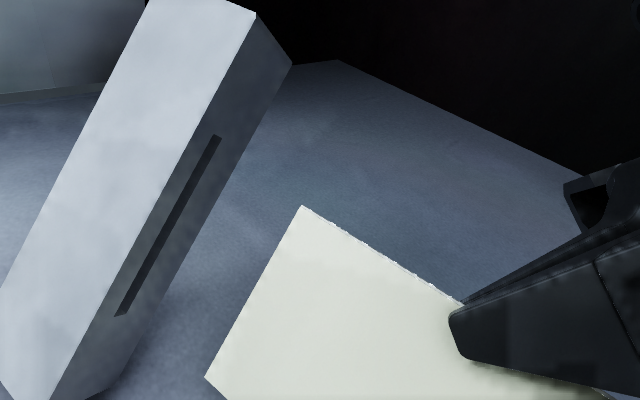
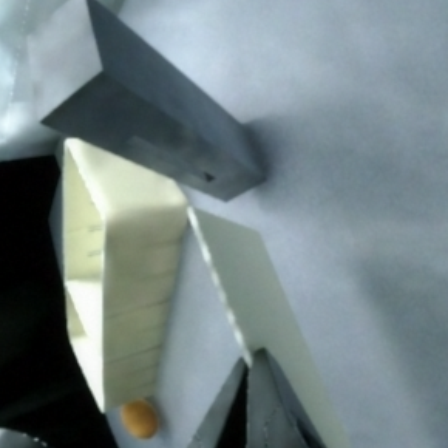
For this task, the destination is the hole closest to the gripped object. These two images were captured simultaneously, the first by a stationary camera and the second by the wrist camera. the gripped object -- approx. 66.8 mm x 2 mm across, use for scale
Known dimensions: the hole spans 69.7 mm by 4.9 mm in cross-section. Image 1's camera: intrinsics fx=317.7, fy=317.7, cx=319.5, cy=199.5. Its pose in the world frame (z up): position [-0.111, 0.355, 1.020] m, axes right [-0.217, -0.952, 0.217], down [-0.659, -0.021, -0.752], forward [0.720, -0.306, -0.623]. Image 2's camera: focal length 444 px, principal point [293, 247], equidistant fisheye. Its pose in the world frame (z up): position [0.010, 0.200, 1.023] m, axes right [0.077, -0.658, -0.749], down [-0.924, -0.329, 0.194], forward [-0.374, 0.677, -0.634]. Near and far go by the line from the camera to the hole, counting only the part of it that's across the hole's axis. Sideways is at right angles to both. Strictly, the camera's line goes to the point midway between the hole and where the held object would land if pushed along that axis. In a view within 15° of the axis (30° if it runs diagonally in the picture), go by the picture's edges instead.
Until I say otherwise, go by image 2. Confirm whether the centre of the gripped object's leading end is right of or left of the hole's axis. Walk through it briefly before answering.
Leading end at [228, 221], hole at [177, 162]
Gap along the axis ≈ 33.7 mm
Pushed straight in, it lands at [201, 153]
Its miss has a component of 25.7 px right
Scale that way ≈ 2.3 px/mm
Offset = 25.7 / 2.3 = 11.2 mm
=> Right
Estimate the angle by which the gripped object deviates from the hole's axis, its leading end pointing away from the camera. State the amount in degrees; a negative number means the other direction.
0
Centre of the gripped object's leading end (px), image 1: [252, 291]
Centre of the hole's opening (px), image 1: [168, 227]
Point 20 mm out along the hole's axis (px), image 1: [210, 260]
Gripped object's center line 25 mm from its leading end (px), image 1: [313, 338]
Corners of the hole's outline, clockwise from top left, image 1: [213, 133], [222, 138], [126, 313], [113, 317]
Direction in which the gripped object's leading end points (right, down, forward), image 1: [-0.81, -0.49, 0.32]
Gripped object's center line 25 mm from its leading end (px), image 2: [250, 276]
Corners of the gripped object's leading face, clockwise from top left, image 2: [186, 208], [191, 205], [258, 230], [255, 232]
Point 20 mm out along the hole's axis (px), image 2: [191, 202]
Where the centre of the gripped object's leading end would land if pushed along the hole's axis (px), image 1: [183, 238]
